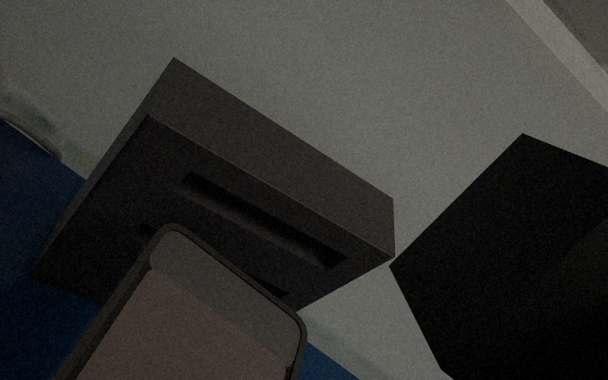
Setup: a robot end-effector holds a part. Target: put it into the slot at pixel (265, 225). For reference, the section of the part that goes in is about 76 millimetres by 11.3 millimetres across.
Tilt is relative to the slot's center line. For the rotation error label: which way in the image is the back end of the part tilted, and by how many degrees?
Left, 9.5°

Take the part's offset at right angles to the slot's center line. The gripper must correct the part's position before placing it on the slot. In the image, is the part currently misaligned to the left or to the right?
To the left

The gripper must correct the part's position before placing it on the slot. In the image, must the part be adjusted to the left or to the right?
To the right

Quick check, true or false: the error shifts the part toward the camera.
False

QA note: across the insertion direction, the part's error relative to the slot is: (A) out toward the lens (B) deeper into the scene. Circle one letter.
B

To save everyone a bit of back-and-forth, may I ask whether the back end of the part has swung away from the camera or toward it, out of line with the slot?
Toward
